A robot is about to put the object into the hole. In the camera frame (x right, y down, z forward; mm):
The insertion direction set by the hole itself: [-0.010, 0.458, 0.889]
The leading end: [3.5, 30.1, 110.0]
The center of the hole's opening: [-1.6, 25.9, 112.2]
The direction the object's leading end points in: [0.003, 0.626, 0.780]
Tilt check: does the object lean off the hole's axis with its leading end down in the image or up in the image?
down

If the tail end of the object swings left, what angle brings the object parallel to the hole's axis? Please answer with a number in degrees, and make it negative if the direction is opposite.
-1

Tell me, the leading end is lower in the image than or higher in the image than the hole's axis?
lower

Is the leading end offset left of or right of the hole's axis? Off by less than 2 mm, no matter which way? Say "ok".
right
